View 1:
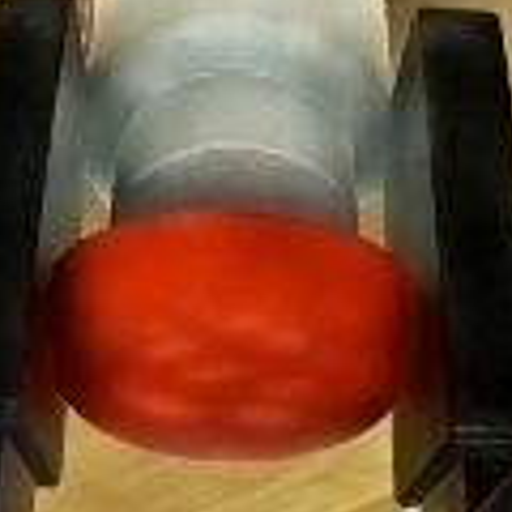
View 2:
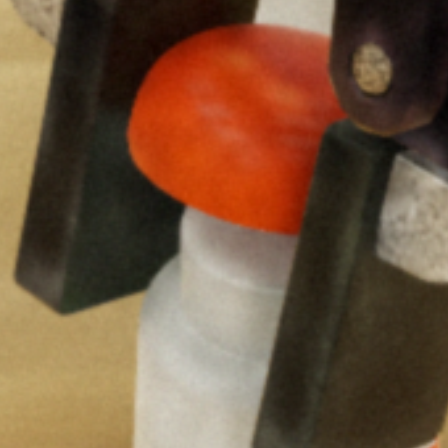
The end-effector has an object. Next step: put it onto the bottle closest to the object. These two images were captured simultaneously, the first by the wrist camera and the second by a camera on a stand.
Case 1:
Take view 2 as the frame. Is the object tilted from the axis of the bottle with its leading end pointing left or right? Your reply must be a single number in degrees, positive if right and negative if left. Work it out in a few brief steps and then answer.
Leading end at (274, 166)
10 mm back along its center line: (293, 76)
If it were straight, that would be at (275, 83)
The difference has a component of 18.0 px right
At about 10.26 px/mm, that's 18.0 / 10.26 = 1.8 mm
Its back end leans asin(1.8 / 10) = 10° that way, so its leading end points left
=> -10
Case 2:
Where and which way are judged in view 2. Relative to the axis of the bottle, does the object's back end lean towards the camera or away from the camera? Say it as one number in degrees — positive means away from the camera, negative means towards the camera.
9
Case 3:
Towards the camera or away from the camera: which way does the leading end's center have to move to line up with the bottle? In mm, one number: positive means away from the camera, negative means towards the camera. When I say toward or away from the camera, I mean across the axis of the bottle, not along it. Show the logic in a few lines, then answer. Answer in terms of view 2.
View 2: leading end at (274, 166), bottle at (289, 222)
View 1: leading end at (231, 298), bottle at (233, 241)
Let g be the gap along the axis, d the offset away from view 2's camera, and s the offset to the right in view 2
s ≈ -1.6 mm
In view 2 it looks 5.5 mm out along the axis: 0.8 g + 0.6 d = 5.5
In view 1 it looks -0.1 mm across the axis (right is positive): 0.69 d - 0.73 s = -0.1
Solving: g = 8.3 mm, d = -1.8 mm
=> 1.8
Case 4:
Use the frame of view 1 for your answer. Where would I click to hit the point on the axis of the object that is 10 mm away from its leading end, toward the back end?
(227, 417)
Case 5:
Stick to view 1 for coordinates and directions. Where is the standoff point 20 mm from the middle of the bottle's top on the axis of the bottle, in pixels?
(231, 439)
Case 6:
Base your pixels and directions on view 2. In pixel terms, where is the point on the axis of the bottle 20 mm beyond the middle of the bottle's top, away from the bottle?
(291, 58)
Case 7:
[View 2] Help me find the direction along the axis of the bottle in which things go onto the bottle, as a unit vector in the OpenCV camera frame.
[0.04, 0.80, 0.60]
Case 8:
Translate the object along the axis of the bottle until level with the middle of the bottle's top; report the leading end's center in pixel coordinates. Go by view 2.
(273, 232)
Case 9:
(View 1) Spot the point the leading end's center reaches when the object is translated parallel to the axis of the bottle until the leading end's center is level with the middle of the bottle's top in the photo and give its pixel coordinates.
(231, 222)
